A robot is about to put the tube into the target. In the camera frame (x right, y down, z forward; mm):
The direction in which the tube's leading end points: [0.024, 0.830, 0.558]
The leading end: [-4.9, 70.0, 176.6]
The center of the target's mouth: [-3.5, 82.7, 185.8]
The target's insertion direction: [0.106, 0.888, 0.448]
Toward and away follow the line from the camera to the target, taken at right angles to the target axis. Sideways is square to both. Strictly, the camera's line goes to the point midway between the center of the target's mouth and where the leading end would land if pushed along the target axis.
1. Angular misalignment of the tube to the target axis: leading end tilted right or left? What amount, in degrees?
3.5 degrees left

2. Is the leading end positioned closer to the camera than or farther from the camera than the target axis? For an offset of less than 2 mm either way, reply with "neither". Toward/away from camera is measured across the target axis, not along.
Closer

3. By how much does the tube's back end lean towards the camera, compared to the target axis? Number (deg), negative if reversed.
7.8
